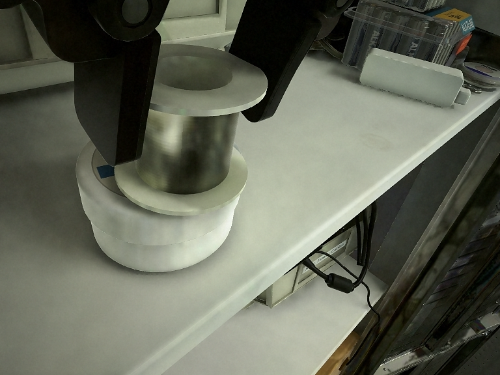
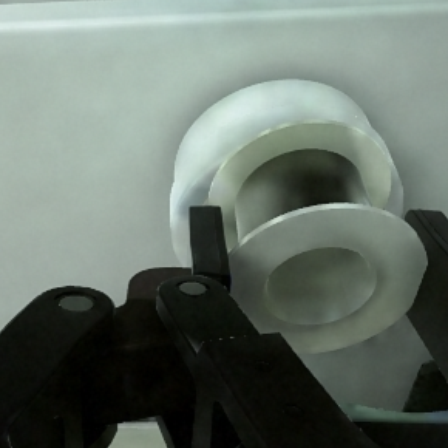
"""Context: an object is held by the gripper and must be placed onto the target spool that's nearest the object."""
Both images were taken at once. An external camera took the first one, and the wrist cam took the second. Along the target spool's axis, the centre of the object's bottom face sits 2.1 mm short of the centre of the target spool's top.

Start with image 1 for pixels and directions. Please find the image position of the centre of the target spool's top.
x=164, y=154
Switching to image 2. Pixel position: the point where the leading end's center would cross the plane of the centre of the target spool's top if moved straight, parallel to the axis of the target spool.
x=296, y=190
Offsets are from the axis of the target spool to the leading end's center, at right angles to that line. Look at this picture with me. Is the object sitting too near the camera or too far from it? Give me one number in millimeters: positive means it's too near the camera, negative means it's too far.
+11.5 mm
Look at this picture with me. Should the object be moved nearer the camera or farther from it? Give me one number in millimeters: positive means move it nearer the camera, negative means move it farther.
-11.5 mm
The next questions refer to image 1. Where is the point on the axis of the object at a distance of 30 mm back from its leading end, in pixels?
x=187, y=80
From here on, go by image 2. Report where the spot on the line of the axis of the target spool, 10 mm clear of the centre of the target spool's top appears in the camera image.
x=291, y=254
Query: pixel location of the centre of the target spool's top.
x=285, y=228
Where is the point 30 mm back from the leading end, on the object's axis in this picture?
x=316, y=282
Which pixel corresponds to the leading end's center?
x=297, y=195
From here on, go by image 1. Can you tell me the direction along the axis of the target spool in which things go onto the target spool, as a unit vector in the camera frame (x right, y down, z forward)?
[-0.14, 0.78, 0.62]
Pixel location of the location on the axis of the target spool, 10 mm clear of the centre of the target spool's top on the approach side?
x=164, y=129
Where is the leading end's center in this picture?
x=183, y=168
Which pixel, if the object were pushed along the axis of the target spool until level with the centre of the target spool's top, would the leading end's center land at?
x=183, y=174
